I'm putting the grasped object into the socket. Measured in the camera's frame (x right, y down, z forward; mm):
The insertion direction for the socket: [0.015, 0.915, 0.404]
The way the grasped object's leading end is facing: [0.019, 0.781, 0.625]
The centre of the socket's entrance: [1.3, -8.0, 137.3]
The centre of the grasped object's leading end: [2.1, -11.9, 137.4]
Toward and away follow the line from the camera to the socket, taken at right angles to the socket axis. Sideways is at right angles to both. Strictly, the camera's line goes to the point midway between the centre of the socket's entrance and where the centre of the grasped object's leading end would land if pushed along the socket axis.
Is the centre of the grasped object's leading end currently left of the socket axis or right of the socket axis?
right

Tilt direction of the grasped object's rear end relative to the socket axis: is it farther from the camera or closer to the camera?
closer

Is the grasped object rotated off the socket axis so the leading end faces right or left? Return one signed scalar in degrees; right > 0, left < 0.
0

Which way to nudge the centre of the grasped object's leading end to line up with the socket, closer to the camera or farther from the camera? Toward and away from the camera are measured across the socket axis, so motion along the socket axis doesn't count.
closer
